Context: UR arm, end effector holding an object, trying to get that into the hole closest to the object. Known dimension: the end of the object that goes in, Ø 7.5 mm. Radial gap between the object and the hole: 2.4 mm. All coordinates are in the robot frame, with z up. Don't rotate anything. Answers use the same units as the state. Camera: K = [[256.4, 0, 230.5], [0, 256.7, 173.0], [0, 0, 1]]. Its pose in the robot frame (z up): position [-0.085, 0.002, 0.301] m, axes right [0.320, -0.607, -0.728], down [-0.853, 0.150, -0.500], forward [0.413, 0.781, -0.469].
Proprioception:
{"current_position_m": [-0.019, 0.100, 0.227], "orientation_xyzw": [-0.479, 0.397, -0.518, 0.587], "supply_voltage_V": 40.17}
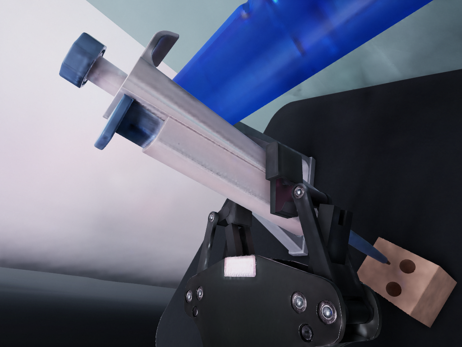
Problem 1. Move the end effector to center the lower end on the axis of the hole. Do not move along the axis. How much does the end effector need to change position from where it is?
[0.008, -0.002, 0.000]
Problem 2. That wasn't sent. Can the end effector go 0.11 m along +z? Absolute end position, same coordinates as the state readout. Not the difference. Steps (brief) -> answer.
Now at [-0.019, 0.100, 0.227]
Move by [0.000, 0.000, 0.110]
x: -0.019 + 0.000 = -0.019
y: 0.100 + 0.000 = 0.100
z: 0.227 + 0.110 = 0.337
=> [-0.019, 0.100, 0.337]
